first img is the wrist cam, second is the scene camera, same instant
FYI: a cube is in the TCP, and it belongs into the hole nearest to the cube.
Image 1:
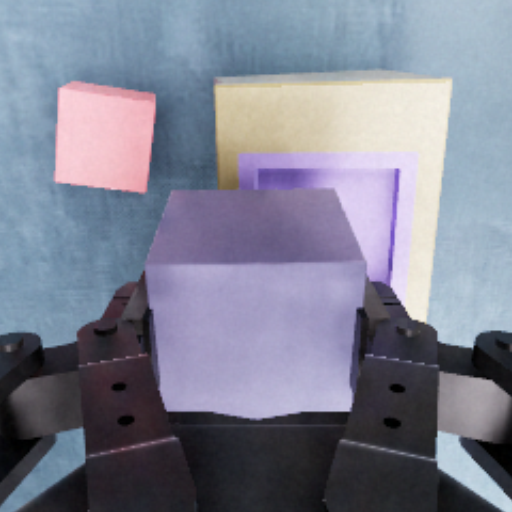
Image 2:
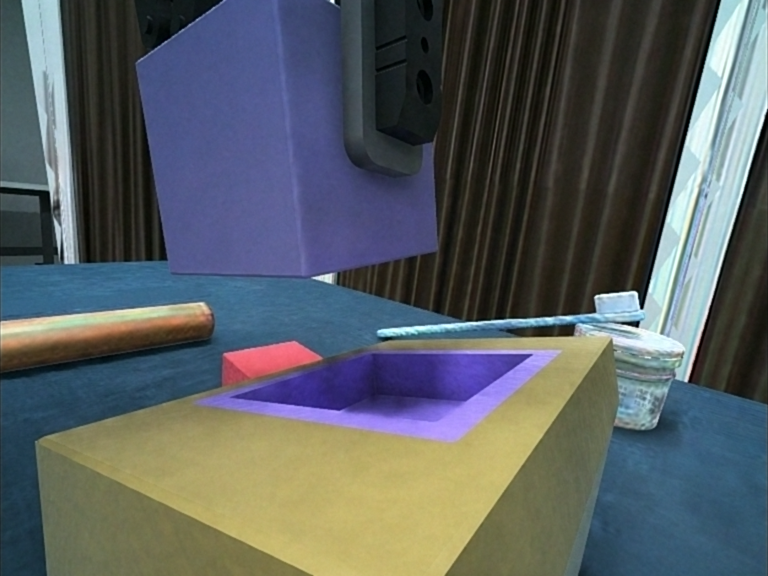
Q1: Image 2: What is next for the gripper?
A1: Swing the cube's rear end 10° farther from the camera, pivoting on its leading end. Shift the cube 16.7 mm right and 15.0 mm closer to the camera. Then guide it straight in.
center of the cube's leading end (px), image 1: (253, 262)
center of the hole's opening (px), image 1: (323, 237)
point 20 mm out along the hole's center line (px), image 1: (323, 255)
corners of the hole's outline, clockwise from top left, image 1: (253, 168), (400, 168), (389, 303), (255, 298)
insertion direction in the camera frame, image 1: [0.17, -0.35, 0.92]
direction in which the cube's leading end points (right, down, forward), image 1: [0.03, -0.46, 0.89]
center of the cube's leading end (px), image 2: (310, 262)
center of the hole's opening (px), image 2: (390, 374)
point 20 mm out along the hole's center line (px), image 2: (381, 288)
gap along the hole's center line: 29.0 mm
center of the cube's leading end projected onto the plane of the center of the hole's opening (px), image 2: (322, 371)
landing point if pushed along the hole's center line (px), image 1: (262, 236)
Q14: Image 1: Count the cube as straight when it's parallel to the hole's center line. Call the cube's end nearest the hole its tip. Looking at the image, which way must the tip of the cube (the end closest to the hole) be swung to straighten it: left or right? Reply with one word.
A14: right
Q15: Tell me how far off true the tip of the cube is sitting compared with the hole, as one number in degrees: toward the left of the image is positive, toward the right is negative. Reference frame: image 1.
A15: 8°
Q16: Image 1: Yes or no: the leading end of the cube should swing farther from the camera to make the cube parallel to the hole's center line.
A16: yes
